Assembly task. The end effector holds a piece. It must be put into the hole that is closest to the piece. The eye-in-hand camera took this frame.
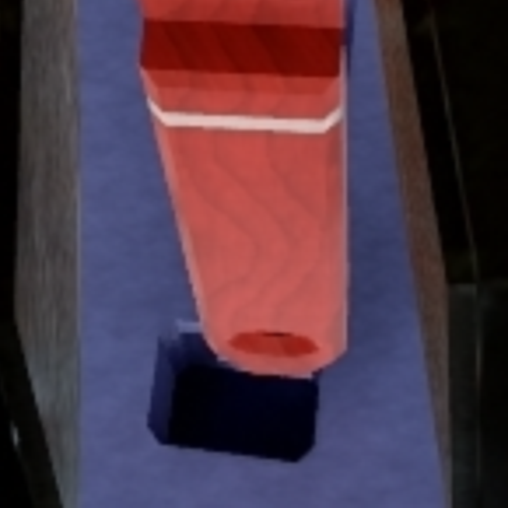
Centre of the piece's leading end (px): [279, 331]
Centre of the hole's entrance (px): [235, 389]
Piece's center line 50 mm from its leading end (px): [265, 213]
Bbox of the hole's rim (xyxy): [144, 318, 324, 464]
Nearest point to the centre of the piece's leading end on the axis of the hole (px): [234, 385]
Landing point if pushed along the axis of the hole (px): [280, 336]

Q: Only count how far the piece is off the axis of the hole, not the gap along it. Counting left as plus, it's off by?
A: -6.2 mm

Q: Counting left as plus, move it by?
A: 6.2 mm

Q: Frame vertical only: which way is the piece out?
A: Toward the top

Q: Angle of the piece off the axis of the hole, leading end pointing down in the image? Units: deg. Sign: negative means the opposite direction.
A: 2.7

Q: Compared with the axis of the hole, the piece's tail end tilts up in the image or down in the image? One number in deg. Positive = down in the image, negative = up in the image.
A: -2.7

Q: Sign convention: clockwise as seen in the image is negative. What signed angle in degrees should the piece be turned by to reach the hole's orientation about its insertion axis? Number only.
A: -3.4

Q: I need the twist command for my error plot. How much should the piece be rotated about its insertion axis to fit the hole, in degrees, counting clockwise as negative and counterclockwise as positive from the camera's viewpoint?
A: -3.4°
